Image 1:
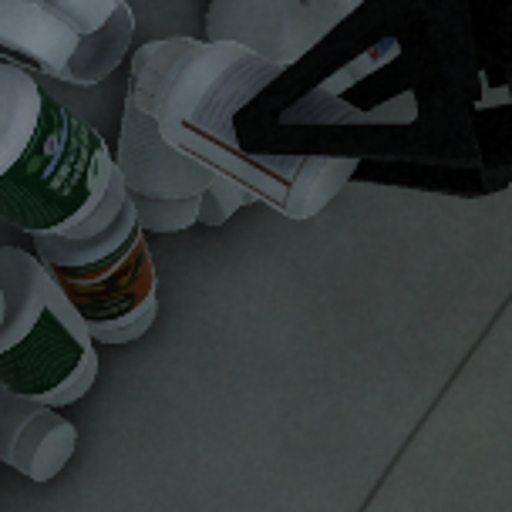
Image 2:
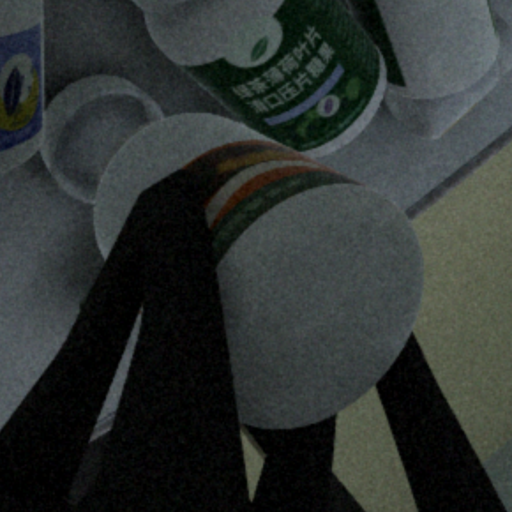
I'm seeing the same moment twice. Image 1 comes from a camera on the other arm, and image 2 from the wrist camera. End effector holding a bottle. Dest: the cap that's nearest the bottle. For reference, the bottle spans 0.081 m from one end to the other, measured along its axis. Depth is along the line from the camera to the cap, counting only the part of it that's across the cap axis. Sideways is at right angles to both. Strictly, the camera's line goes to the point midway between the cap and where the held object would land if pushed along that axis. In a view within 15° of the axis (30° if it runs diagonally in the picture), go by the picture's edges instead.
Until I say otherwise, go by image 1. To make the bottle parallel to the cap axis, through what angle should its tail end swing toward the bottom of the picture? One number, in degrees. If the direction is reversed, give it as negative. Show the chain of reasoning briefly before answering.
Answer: Leading end at [164, 73]
50 mm back along its center line: [268, 130]
If it were straight, that would be at [271, 114]
The difference has a component of 15.8 px toward the bottom of the picture
At about 2.69 px/mm, that's 15.8 / 2.69 = 5.9 mm
Its tail end leans asin(5.9 / 50) = 7° that way, so its leading end points toward the top of the picture
Final answer: -7
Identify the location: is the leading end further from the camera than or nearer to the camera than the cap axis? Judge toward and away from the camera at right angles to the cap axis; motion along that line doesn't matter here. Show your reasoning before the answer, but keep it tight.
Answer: Image 1: leading end at [164, 73], cap at [100, 41]
Image 2: leading end at [156, 183], cap at [111, 148]
Let g be the gap along the axis, d the offset away from image 1's camera, and s the offset downward in image 1
s ≈ 4.3 mm
In image 1 it looks 28.1 mm out along the axis: 0.76 g + 0.65 d - 0.01 s = 28.1
In image 2 it looks 14.8 mm out along the axis: 0.53 g - 0.75 d - 0.4 s = 14.8
Solving: g = 34.8 mm, d = 2.6 mm
Final answer: further
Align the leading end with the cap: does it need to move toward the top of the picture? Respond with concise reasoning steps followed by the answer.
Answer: Leading end at [164, 73], cap at [100, 41]
Gap along the axis ≈ 34.9 mm
Pushed straight in, it lands at [99, 52]
Its miss has a component of 10.3 px toward the bottom of the picture
Scale that way ≈ 2.43 px/mm
Offset = 10.3 / 2.43 = 4.2 mm
Final answer: yes
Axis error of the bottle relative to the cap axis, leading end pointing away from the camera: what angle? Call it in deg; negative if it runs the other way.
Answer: -6
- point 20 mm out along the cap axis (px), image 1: [136, 52]
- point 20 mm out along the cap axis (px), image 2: [136, 175]
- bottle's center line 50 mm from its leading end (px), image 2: [246, 256]
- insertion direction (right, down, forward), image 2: [-0.37, -0.40, 0.84]
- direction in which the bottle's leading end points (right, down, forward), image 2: [-0.33, -0.27, 0.90]
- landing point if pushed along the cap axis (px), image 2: [110, 134]
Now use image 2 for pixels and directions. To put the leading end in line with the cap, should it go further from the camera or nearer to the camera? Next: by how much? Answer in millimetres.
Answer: further, 4.1 mm
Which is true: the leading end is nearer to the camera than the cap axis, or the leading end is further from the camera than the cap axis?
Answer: nearer
